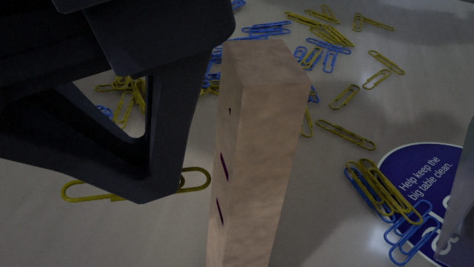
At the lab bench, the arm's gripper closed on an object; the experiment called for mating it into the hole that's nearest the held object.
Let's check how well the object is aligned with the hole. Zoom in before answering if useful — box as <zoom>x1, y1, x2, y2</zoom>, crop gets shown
<zoom>160, 120, 260, 220</zoom>
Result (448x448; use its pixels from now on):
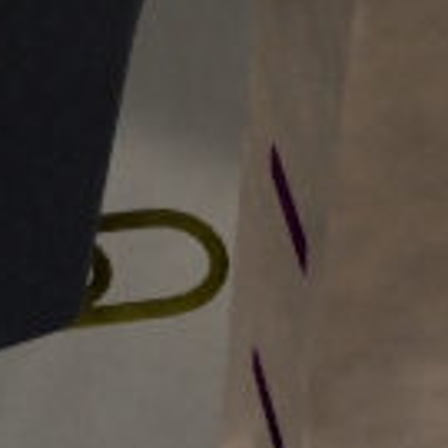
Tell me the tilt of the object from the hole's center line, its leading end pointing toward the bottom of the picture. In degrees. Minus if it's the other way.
-1
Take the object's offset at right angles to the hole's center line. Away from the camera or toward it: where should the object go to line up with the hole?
Toward it
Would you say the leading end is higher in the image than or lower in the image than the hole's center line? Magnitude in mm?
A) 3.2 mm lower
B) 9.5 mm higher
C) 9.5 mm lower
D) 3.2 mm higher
A
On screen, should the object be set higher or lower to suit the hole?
higher
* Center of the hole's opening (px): (288, 206)
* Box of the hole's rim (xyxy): [271, 144, 306, 272]
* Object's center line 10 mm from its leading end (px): (103, 268)
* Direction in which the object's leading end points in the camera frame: [0.96, -0.09, 0.26]
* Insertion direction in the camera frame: [0.97, -0.08, 0.24]
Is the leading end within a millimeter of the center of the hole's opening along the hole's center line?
No
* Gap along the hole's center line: 4.9 mm
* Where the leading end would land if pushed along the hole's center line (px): (286, 247)
